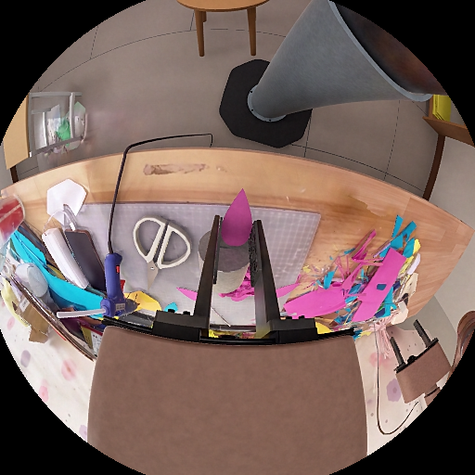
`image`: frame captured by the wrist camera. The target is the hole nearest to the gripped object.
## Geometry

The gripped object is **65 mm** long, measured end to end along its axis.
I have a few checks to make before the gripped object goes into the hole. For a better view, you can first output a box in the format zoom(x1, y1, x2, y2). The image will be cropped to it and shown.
zoom(190, 170, 290, 270)
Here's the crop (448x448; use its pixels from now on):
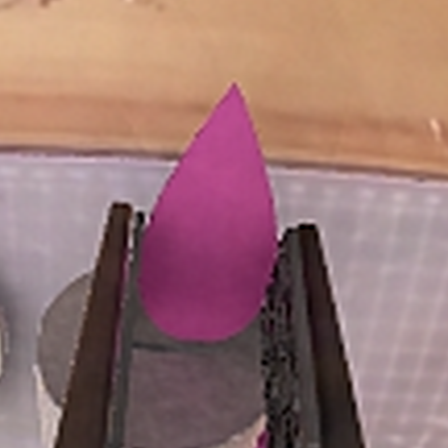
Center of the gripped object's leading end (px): (195,339)
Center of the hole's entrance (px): (159,347)
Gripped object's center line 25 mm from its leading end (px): (208,258)
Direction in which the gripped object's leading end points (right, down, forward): [-0.11, 0.65, 0.75]
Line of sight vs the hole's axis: 36°
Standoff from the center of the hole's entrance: 3 mm
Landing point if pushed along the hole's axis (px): (194,346)
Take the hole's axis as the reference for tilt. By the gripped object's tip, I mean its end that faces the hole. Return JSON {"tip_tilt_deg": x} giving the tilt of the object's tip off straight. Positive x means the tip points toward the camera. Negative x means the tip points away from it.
{"tip_tilt_deg": 2}
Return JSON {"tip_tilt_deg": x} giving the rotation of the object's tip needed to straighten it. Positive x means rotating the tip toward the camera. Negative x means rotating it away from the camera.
{"tip_tilt_deg": -2}
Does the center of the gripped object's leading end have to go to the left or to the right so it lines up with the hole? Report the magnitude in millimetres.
7 mm left
